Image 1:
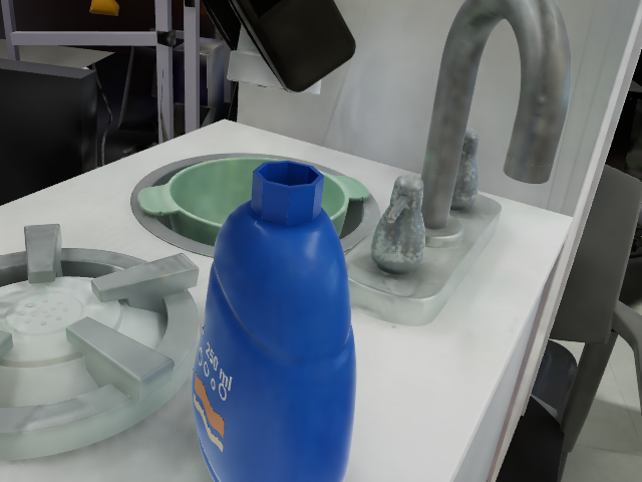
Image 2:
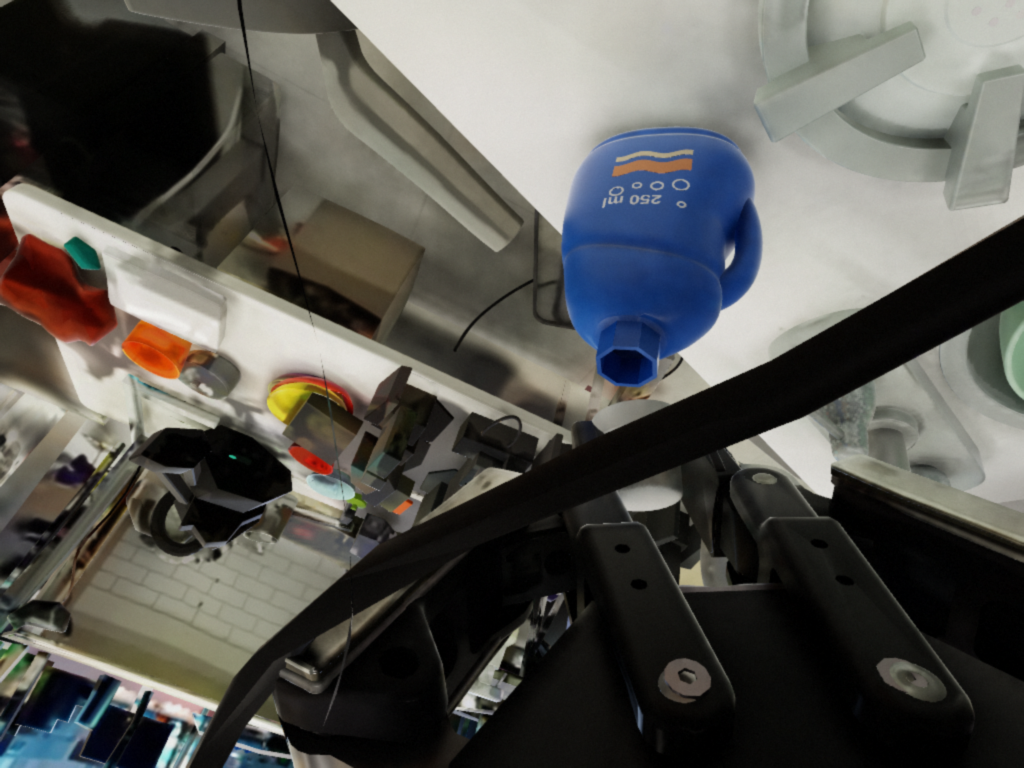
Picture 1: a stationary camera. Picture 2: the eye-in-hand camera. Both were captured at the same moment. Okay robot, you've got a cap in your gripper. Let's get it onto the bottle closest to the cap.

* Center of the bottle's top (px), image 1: [288, 173]
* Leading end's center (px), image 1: [273, 88]
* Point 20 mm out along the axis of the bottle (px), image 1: [294, 104]
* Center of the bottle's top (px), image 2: [626, 367]
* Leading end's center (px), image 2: [636, 419]
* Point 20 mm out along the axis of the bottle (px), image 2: [618, 418]
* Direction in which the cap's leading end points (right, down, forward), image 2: [-0.01, -0.86, 0.52]
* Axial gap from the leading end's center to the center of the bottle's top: 22.9 mm
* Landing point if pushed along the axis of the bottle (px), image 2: [644, 359]
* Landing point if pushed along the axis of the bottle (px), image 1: [268, 167]
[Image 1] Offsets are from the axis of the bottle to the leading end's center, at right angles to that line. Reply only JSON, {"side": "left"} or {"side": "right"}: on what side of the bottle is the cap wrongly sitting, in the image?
{"side": "left"}
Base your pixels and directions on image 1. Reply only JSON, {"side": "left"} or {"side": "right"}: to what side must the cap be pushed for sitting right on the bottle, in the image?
{"side": "right"}
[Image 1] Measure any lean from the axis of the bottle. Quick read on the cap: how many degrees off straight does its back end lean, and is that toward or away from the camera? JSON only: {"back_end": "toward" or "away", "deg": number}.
{"back_end": "away", "deg": 16}
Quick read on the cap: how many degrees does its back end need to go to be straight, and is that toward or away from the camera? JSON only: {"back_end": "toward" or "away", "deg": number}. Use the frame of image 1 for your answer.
{"back_end": "toward", "deg": 16}
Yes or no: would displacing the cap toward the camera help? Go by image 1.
Yes
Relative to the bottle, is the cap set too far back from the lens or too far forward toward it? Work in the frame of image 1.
Too far back from the lens, 3.4 mm.
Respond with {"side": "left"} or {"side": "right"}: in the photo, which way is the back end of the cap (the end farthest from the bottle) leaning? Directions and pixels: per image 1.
{"side": "right"}
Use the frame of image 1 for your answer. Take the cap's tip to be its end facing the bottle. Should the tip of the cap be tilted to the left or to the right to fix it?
The tip should be tilted to the right.
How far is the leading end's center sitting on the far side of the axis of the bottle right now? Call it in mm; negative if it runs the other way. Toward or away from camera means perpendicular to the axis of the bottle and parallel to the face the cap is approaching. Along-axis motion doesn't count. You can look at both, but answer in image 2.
-4.6
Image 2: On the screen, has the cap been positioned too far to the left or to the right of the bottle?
It has been positioned too far to the right.
